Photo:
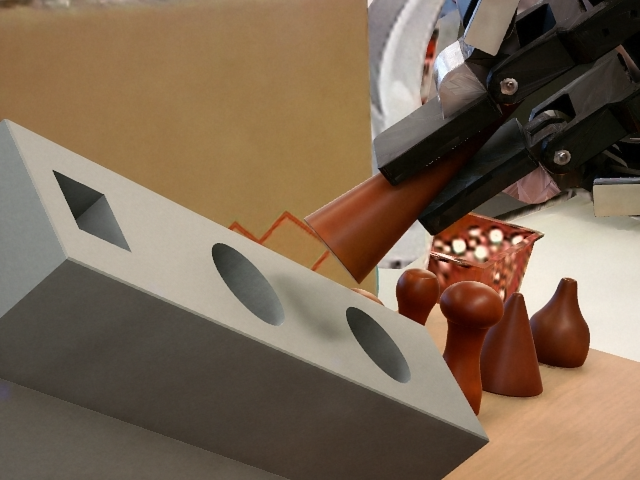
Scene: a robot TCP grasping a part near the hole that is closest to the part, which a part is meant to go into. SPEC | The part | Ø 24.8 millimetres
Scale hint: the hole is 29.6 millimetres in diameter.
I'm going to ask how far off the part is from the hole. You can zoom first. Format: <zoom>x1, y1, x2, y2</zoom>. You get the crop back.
<zoom>210, 100, 580, 470</zoom>
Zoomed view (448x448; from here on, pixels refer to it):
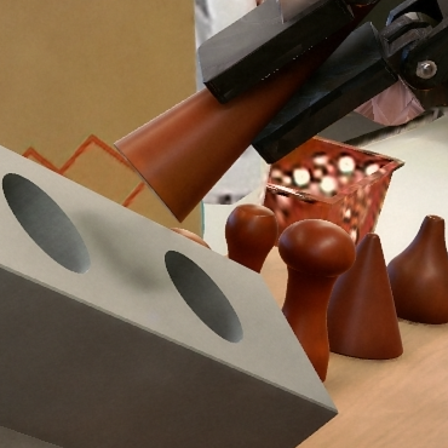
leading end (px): (146, 183)
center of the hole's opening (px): (46, 223)
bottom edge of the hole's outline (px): (87, 271)
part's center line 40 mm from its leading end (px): (275, 75)
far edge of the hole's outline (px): (62, 210)
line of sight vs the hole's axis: 71°
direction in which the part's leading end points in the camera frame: [-0.77, 0.64, -0.02]
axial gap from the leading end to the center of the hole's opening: 19.5 mm
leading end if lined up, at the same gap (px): (107, 171)
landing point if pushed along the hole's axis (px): (87, 234)

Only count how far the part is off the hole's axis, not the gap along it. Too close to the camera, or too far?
Too far.

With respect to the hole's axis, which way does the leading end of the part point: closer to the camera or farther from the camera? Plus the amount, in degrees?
closer, 18°

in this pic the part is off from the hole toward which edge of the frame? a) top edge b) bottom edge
b

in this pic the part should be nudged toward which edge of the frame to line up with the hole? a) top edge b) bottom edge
a
